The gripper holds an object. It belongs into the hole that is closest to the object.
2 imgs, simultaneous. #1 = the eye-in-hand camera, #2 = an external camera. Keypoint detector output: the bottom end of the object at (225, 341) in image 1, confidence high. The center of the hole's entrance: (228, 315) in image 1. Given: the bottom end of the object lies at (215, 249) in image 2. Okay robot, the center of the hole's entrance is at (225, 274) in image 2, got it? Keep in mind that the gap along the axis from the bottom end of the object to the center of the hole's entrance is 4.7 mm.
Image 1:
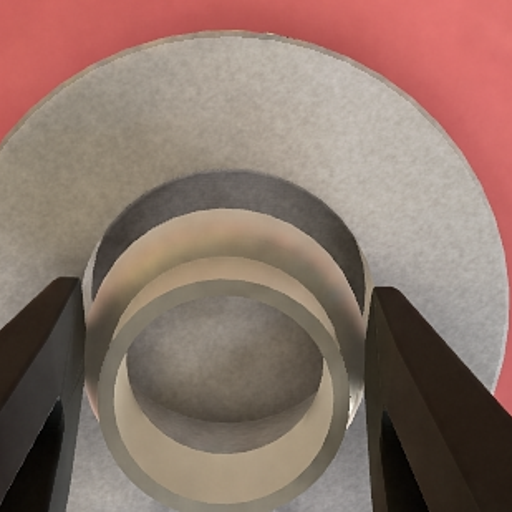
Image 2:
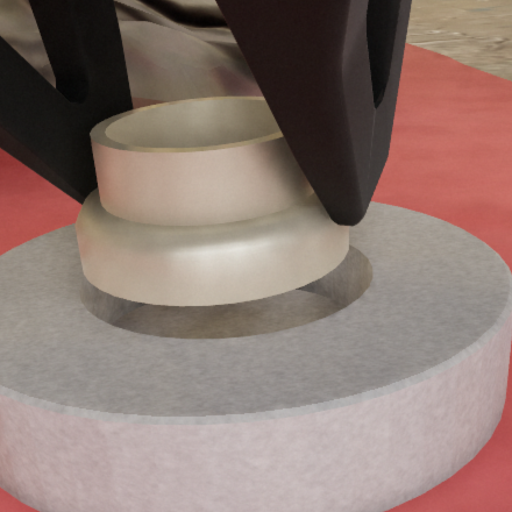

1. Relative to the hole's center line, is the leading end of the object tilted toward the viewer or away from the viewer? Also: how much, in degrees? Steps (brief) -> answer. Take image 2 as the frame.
If it were straight, the object would be seen about 70° from end-on
It's seen about 69° from end-on
Its tail end leans 70 - 69 = 1° toward the viewer, so its leading end points away from the viewer
So: 1 degree away

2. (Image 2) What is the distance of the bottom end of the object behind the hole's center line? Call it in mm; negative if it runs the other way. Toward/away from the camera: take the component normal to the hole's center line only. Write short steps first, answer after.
Image 2: leading end at (215, 249), hole at (225, 274)
Image 1: leading end at (225, 341), hole at (228, 315)
Let g be the gap along the axis, d the offset away from image 2's camera, and s the offset to the right in image 2
s ≈ -1.2 mm
In image 2 it looks 3.7 mm out along the axis: 0.93 g + 0.37 d = 3.7
In image 1 it looks 3.6 mm out along the axis: 0.33 g - 0.83 d - 0.44 s = 3.6
Solving: g = 4.7 mm, d = -1.8 mm
So: -1.8

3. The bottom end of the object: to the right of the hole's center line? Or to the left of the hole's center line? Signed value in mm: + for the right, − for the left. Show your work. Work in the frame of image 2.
Leading end at (215, 249), hole at (225, 274)
Gap along the axis ≈ 4.7 mm
Pushed straight in, it lands at (217, 279)
Its miss has a component of 8.4 px to the left
Scale that way ≈ 6.82 px/mm
Offset = 8.4 / 6.82 = 1.2 mm
So: -1.2

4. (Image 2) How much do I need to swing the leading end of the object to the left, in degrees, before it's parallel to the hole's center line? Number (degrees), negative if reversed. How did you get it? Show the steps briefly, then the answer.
Leading end at (215, 249)
10 mm back along its center line: (208, 180)
If it were straight, that would be at (209, 180)
The difference has a component of 0.8 px to the left
At about 7.29 px/mm, that's 0.8 / 7.29 = 0.1 mm
Its tail end leans asin(0.1 / 10) = 1° that way, so its leading end points to the right
So: +1

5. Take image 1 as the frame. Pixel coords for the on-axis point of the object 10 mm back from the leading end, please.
(224, 372)

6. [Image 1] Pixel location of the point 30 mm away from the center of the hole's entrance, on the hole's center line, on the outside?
(225, 408)

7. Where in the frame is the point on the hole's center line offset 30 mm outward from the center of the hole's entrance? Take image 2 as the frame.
(209, 60)

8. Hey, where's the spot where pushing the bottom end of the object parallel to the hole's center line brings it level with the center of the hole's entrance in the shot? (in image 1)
(226, 329)

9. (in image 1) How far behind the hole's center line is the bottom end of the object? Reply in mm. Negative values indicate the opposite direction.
+2.2

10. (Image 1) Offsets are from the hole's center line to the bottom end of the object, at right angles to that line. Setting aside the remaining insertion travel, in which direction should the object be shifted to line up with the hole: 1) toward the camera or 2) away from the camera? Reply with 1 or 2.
1

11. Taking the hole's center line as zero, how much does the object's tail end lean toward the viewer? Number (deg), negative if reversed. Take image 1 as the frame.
-1

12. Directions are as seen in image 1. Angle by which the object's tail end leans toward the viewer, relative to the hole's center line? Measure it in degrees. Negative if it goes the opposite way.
-1

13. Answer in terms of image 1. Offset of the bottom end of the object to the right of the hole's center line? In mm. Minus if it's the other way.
-0.2

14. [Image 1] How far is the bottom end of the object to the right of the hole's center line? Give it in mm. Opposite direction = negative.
-0.2
